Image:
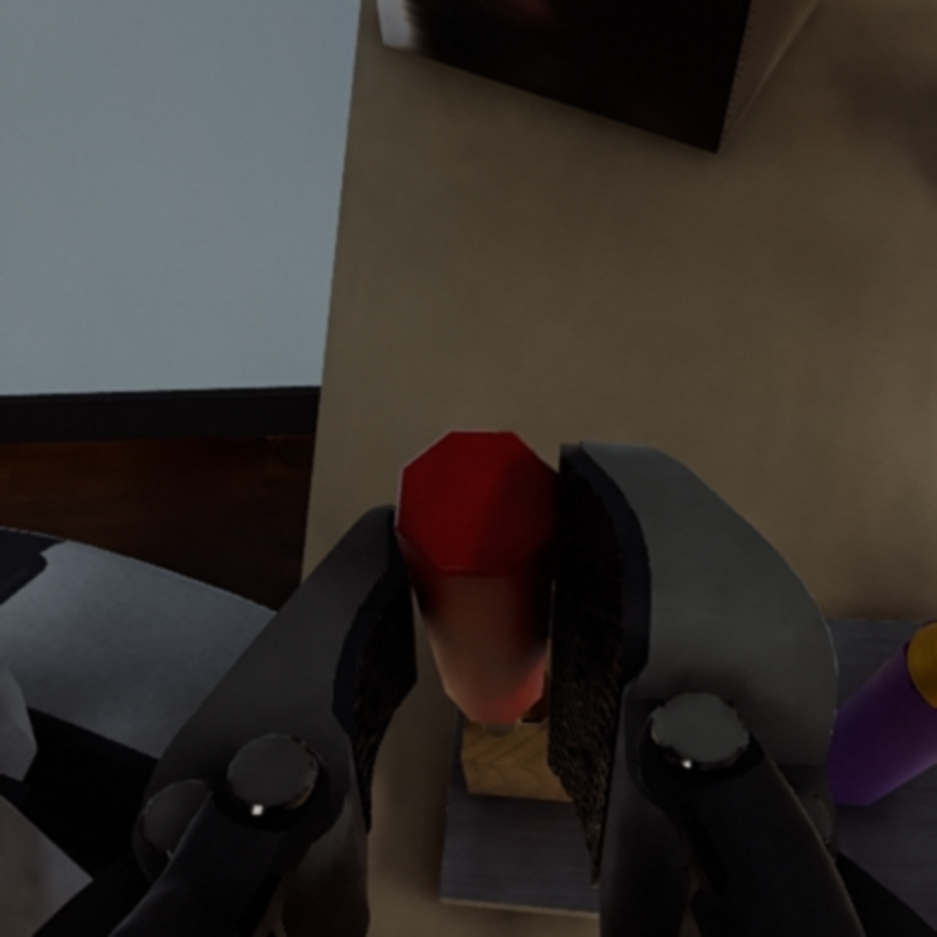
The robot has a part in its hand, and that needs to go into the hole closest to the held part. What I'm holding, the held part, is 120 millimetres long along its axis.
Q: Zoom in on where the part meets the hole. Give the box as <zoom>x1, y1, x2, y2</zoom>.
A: <zoom>390, 640, 610, 860</zoom>
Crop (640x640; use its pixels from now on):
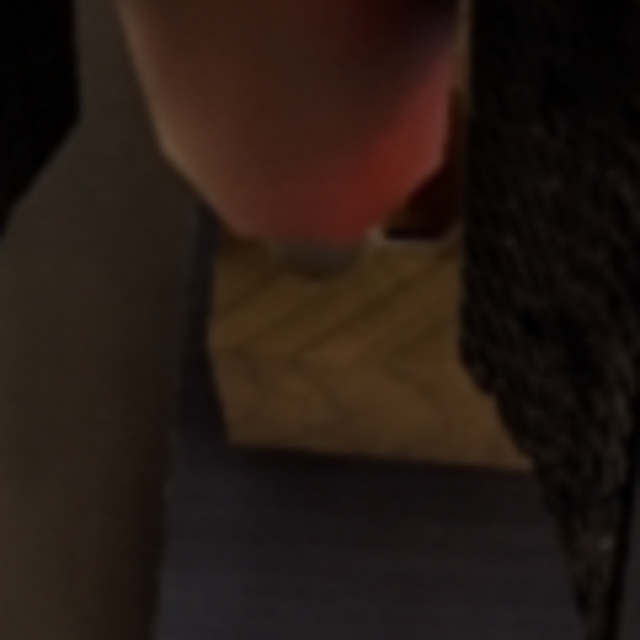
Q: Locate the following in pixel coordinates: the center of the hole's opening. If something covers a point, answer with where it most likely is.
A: (414,171)
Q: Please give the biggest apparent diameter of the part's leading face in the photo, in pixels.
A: 111
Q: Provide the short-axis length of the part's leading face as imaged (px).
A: 108
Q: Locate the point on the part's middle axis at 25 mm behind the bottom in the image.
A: (310,154)
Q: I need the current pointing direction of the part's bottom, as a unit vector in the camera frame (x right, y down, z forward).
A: [0.05, 0.45, 0.89]
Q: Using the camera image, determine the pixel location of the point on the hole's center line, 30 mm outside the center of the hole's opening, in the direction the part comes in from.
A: (419,40)
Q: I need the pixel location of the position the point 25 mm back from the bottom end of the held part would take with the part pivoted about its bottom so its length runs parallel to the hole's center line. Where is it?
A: (309,125)
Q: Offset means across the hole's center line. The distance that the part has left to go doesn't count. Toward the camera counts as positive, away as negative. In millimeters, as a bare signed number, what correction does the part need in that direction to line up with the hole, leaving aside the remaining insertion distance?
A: -5
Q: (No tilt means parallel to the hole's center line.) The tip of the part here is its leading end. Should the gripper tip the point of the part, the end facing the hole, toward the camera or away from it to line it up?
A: Toward the camera
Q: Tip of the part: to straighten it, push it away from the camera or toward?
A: Toward
